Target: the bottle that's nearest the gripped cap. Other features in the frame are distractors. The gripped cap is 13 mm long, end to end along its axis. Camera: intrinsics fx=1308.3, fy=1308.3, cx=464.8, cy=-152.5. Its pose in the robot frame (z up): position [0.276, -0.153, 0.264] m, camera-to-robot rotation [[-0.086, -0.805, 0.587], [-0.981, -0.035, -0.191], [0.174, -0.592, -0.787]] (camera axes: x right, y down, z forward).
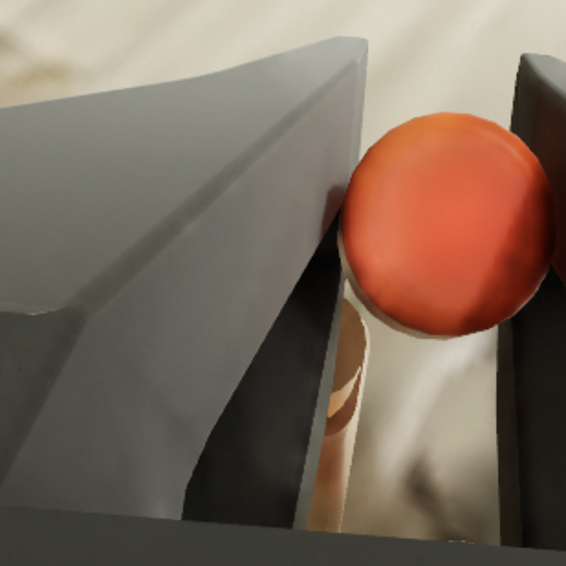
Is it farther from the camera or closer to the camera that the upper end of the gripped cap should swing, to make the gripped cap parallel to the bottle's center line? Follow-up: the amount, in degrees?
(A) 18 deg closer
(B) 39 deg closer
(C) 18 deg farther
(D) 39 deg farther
C

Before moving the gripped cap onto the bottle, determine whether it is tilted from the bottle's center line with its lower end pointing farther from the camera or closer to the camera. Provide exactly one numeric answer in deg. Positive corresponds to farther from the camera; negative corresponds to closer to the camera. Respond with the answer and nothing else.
18

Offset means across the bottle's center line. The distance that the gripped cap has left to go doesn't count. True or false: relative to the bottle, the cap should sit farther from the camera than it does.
True

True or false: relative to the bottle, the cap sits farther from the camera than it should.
False

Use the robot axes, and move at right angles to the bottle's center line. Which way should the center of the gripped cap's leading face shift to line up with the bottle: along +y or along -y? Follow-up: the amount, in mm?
+y, 4.9 mm

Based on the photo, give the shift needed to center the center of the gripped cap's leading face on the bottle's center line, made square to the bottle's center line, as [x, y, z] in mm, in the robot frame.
[3.7, 4.9, 0.0]

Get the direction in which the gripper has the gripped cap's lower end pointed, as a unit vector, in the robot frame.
[0.28, -0.11, -0.95]

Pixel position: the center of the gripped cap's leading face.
(436, 234)

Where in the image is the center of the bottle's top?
(312, 341)

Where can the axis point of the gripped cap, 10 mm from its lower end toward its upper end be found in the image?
(447, 223)

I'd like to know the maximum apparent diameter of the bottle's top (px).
111 px

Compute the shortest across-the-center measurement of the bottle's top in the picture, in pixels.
107 px

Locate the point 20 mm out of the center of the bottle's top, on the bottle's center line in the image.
(334, 261)

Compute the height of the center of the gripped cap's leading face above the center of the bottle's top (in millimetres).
35.4 mm

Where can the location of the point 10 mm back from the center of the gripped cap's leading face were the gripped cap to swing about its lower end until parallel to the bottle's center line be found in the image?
(463, 172)

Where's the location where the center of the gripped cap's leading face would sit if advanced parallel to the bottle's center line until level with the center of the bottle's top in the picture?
(371, 384)
